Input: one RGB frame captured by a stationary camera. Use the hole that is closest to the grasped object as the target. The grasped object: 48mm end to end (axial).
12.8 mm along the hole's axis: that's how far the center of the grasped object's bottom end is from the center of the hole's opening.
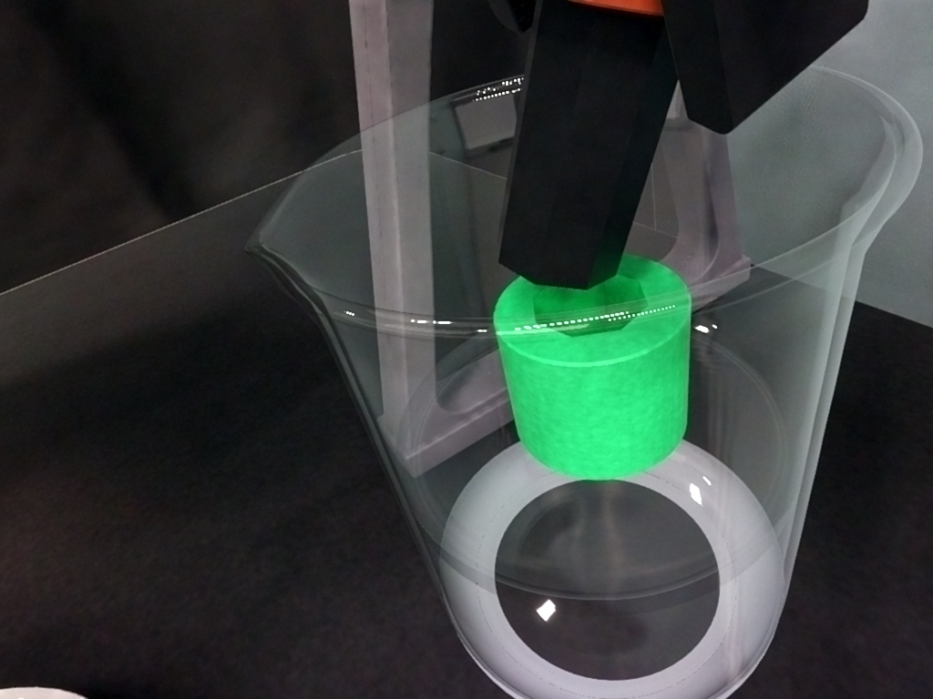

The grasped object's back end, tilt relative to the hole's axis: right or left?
Right

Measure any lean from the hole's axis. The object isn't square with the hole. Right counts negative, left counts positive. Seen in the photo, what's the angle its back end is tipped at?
-18.2°

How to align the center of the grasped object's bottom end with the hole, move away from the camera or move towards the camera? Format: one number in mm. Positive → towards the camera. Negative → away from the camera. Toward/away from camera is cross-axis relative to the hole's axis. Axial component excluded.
-4.3

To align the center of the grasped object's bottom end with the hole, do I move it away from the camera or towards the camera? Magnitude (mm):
Away, 4.3 mm

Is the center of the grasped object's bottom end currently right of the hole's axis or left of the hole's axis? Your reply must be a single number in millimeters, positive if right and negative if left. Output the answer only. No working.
-5.1

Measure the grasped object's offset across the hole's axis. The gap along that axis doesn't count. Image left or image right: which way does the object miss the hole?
Image left

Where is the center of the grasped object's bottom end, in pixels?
(554, 258)

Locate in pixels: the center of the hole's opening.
(588, 301)

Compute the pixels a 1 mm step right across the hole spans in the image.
5.4

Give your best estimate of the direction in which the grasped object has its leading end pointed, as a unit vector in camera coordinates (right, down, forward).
[-0.12, 0.78, 0.62]

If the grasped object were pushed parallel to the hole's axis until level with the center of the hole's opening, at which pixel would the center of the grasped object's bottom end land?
(562, 317)
